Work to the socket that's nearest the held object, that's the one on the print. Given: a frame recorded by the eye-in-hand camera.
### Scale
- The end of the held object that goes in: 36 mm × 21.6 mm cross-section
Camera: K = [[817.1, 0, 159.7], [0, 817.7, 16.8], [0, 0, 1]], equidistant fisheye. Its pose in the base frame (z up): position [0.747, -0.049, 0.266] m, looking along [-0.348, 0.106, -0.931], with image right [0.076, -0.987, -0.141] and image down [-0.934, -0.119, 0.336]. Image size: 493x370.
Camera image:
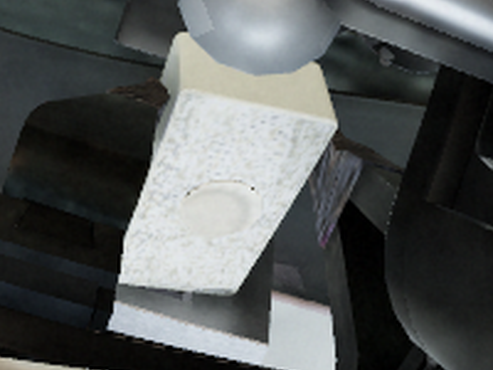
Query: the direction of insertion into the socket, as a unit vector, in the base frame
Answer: [-0.98, 0.19, 0.00]

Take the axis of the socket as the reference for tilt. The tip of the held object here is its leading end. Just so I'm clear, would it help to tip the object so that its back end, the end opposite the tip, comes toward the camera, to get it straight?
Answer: No

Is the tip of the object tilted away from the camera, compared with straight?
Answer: Yes

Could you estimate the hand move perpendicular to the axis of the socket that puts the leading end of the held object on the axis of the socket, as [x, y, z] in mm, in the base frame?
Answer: [2.1, 11.4, -2.0]

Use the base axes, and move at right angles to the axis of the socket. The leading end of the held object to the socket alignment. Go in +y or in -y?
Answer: +y

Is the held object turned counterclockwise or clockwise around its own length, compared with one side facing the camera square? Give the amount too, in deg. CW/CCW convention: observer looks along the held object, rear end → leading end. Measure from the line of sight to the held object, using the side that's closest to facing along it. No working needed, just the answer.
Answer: Counterclockwise, 21.3 degrees

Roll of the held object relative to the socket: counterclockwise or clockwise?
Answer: Counterclockwise

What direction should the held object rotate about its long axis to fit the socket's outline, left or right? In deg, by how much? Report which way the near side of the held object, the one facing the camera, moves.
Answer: Left, 14.2 degrees

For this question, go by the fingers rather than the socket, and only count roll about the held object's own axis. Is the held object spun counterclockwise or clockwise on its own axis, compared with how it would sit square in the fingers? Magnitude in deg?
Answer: Counterclockwise, 8.8 degrees
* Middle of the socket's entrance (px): [128, 254]
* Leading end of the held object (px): [170, 260]
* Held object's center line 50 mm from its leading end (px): [225, 134]
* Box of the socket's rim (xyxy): [51, 209, 200, 302]
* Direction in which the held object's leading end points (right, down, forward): [-0.26, 0.80, 0.55]
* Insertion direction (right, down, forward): [-0.26, 0.90, 0.36]
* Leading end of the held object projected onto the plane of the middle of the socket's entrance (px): [166, 270]
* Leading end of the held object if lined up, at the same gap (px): [132, 244]
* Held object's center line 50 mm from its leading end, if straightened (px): [222, 109]
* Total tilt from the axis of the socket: 12.1 degrees
